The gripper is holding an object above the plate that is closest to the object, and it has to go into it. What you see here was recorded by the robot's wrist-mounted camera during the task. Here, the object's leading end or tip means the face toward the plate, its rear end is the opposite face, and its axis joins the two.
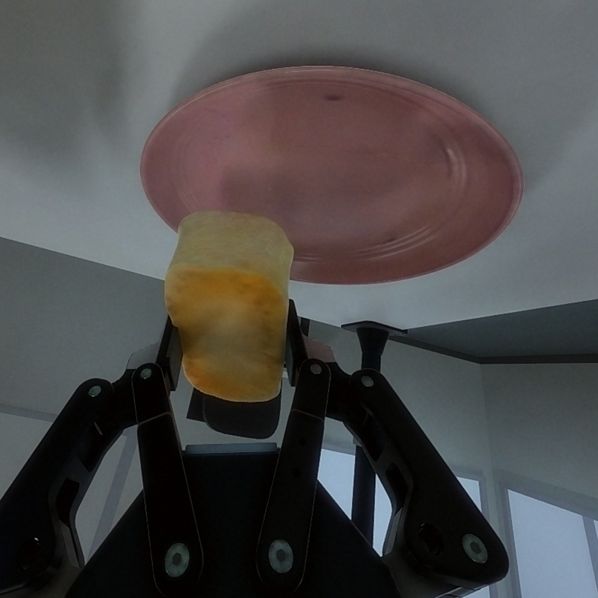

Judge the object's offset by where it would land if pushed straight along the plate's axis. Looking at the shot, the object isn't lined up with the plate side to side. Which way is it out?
Left

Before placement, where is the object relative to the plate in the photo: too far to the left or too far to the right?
It's too far to the left.

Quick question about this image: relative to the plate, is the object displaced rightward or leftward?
It's displaced leftward.

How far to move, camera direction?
7.4 mm toward the camera.

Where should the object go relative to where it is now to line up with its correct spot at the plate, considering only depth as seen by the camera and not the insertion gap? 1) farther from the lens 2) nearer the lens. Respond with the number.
2

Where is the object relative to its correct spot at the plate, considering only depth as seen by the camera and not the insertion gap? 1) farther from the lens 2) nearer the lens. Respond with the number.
1

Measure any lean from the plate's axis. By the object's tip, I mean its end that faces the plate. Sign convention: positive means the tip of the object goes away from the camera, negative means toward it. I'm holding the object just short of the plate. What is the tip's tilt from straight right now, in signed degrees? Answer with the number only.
27

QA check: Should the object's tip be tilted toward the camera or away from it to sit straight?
The tip should be tilted 27° toward the camera.

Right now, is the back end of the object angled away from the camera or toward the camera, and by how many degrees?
Toward the camera, 27 degrees
